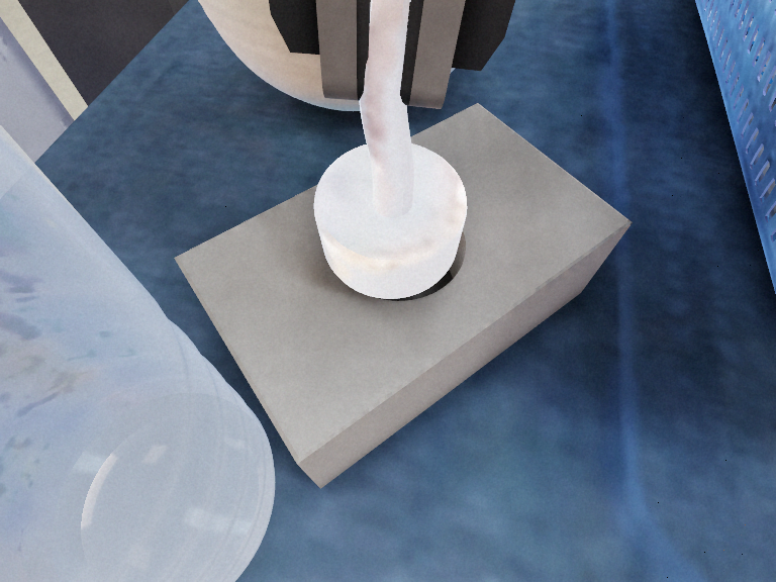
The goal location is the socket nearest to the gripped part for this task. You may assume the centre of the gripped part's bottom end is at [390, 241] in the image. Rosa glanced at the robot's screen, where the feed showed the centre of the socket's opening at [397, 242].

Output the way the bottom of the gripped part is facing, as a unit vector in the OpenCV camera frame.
[0.00, 0.43, 0.90]
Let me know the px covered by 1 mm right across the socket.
4.2
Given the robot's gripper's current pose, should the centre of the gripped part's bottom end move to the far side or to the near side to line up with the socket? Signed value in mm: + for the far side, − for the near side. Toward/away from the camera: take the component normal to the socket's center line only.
2
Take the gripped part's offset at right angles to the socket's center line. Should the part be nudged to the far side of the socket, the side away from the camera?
Yes
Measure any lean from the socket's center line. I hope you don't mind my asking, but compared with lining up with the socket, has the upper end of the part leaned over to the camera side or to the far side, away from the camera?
Camera side
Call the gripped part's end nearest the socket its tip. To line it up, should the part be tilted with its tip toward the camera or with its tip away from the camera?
Tilt it 5° with its tip toward the camera.
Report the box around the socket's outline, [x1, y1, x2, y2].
[330, 191, 465, 300]
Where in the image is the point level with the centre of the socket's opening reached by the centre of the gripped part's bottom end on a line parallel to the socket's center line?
[390, 247]
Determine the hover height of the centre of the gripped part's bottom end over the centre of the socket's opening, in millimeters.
2 mm
